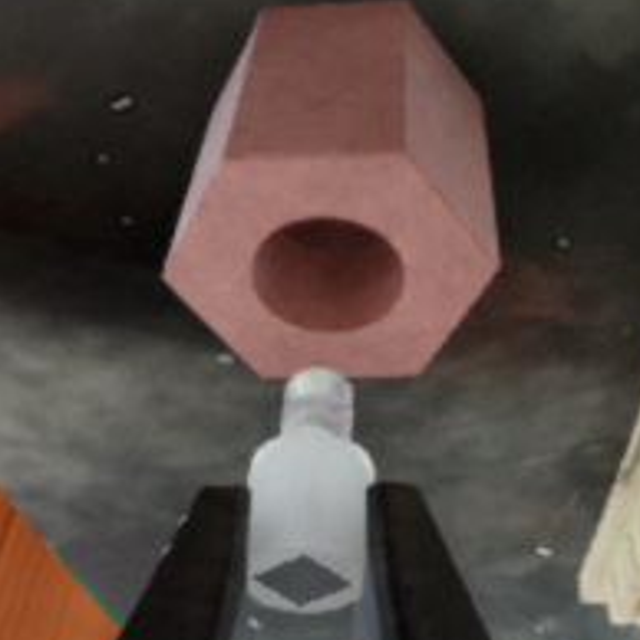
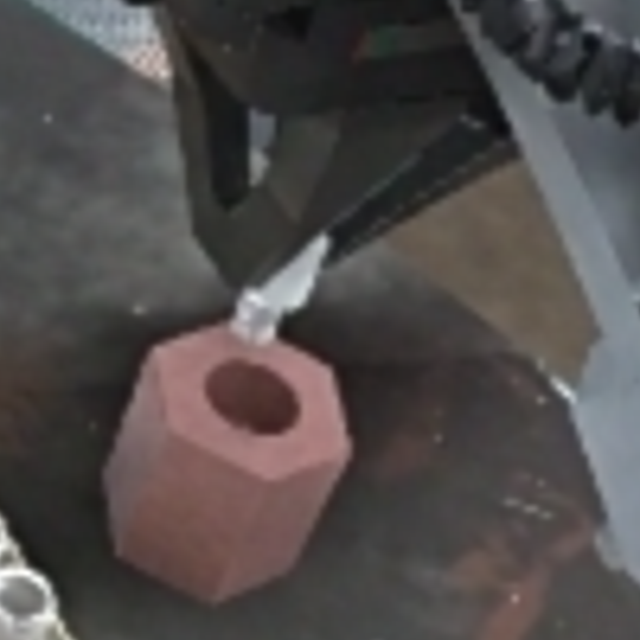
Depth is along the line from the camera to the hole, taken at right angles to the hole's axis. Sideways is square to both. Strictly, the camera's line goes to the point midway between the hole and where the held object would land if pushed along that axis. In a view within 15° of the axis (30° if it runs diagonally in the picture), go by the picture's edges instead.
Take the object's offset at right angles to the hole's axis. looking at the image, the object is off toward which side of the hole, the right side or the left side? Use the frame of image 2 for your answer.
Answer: the left side
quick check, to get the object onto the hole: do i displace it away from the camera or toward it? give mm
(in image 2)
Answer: toward the camera, 3.8 mm
